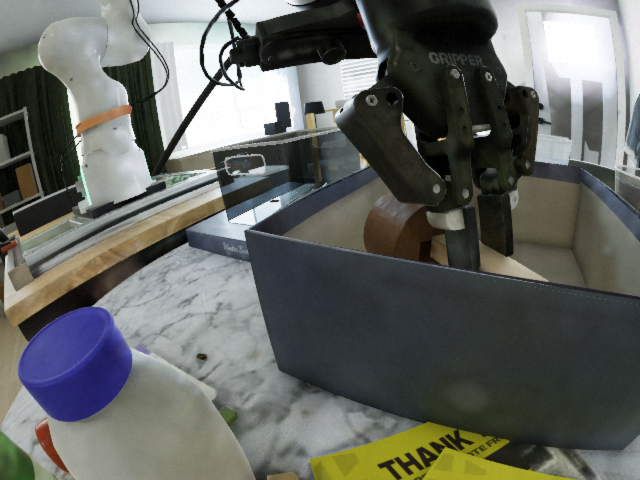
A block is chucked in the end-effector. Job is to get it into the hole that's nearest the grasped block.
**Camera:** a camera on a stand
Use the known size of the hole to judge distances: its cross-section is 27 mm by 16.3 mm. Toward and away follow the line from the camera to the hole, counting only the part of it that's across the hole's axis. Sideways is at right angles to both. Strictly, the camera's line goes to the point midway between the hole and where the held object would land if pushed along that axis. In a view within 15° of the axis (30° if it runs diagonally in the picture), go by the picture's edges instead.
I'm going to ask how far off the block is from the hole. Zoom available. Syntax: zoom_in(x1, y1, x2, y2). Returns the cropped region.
zoom_in(400, 170, 530, 300)
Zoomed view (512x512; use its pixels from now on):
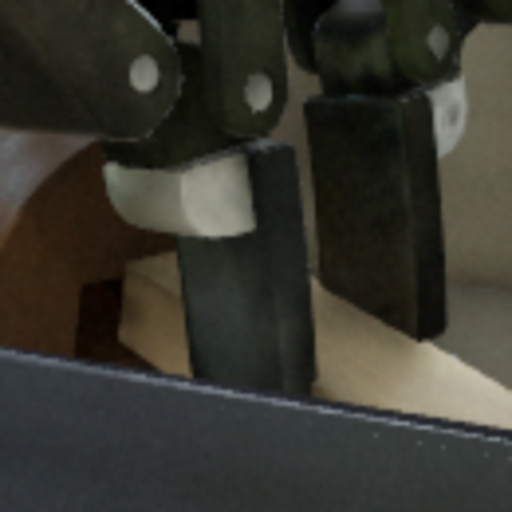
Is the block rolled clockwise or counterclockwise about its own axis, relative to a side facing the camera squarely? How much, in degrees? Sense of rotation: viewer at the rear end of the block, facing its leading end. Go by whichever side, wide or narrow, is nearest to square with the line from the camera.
Counterclockwise, 34°
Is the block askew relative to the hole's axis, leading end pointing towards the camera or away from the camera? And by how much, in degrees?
Towards, 1°
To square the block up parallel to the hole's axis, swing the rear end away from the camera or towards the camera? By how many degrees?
Towards, 1°
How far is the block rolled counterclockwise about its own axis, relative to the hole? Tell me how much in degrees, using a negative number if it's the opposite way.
3
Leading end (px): [177, 286]
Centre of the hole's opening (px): [138, 315]
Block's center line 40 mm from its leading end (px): [340, 389]
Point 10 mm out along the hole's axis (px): [173, 339]
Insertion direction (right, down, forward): [-0.28, -0.36, 0.89]
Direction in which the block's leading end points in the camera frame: [-0.30, -0.37, 0.88]
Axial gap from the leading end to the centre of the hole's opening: 0.0034 m
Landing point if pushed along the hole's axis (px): [165, 279]
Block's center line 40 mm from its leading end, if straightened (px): [339, 387]
